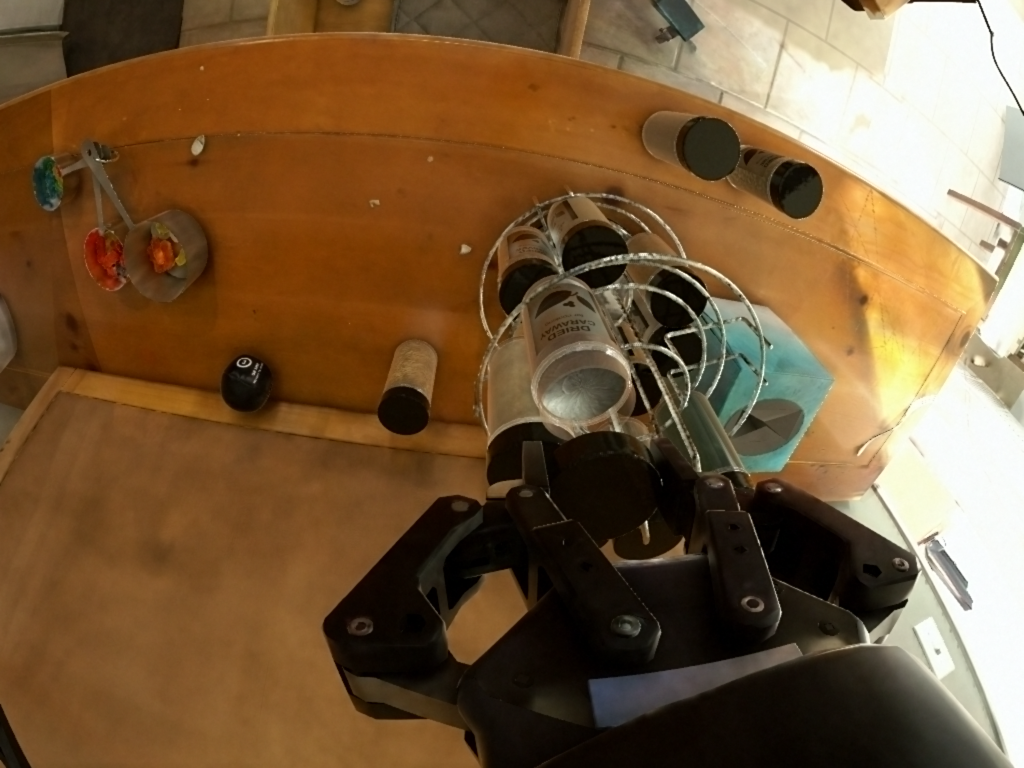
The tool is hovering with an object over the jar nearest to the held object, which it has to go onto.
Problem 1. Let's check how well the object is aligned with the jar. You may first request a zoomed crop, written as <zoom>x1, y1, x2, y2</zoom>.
<zoom>500, 310, 750, 560</zoom>
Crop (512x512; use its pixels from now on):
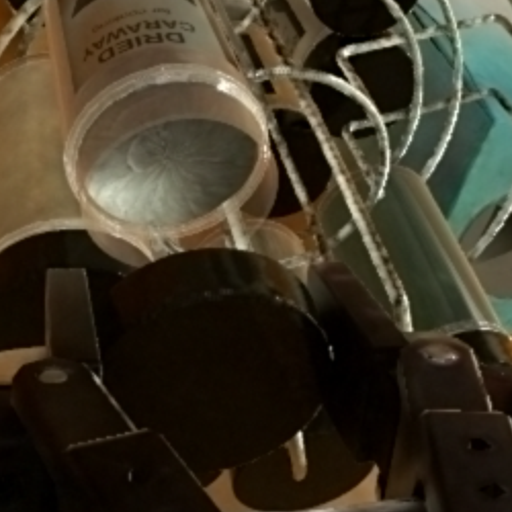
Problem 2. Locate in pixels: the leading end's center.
x=200, y=345
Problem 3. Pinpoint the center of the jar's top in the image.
x=181, y=197
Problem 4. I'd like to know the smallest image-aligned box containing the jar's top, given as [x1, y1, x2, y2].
[80, 114, 278, 270]
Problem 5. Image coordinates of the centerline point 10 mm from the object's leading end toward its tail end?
x=209, y=382
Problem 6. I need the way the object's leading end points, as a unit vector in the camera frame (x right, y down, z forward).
[-0.01, -0.48, 0.88]
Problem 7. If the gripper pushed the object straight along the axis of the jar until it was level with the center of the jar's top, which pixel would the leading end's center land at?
x=174, y=240
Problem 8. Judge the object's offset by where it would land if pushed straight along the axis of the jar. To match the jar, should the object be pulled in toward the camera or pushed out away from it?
Pulled in
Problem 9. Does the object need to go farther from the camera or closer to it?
Closer to the camera, by 11 mm.
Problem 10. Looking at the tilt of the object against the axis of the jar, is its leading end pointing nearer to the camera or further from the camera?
Further
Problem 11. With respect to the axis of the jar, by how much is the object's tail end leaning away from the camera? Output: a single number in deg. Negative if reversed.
-8
